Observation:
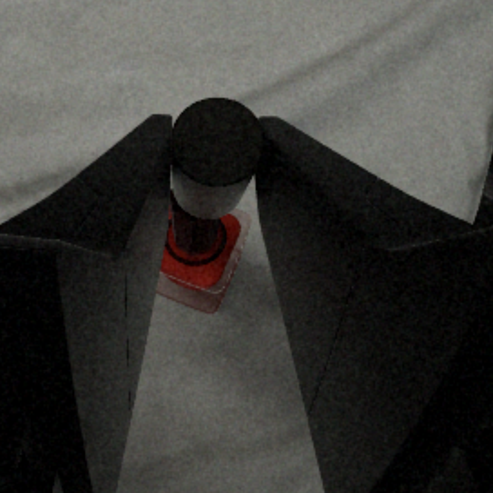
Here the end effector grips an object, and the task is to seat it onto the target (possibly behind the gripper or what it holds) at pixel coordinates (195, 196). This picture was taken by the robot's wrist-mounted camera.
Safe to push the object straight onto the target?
Not yet. Tilt the object's top 10 degrees further from the camera, pivoting on its bottom. Move the object 3.0 mm to the left and 1.9 mm nearer to the camera. Then push it straight on.

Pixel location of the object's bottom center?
(208, 184)

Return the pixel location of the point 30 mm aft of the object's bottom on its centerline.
(216, 147)

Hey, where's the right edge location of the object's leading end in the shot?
(244, 185)

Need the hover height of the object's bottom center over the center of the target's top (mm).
3.6 mm

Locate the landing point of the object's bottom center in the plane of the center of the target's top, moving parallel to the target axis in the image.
(208, 190)

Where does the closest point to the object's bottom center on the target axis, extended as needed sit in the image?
(195, 191)
